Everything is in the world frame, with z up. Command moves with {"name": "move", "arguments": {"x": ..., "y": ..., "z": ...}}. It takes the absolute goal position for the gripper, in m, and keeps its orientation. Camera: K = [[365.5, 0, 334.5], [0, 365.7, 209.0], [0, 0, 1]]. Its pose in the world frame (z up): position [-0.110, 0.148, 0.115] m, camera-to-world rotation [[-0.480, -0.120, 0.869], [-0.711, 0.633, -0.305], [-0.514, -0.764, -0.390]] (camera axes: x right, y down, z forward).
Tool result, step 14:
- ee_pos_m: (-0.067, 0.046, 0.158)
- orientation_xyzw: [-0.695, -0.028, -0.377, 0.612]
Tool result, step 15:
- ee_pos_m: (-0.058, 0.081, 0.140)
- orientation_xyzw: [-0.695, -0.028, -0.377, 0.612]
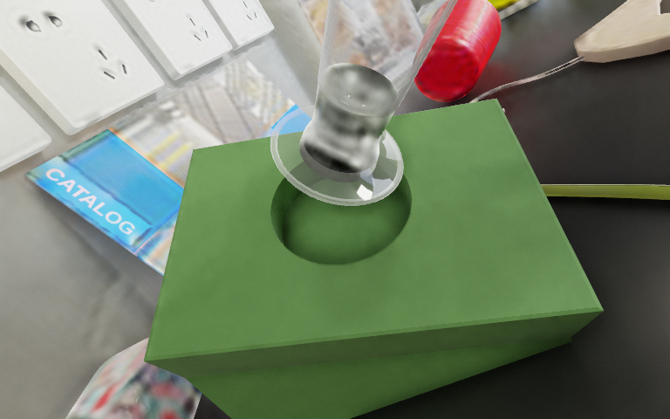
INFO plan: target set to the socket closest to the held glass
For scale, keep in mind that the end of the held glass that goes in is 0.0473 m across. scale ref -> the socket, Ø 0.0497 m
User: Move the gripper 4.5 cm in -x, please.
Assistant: {"name": "move", "arguments": {"x": -0.103, "y": 0.081, "z": 0.140}}

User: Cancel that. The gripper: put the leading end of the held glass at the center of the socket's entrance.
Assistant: {"name": "move", "arguments": {"x": -0.060, "y": 0.091, "z": 0.127}}
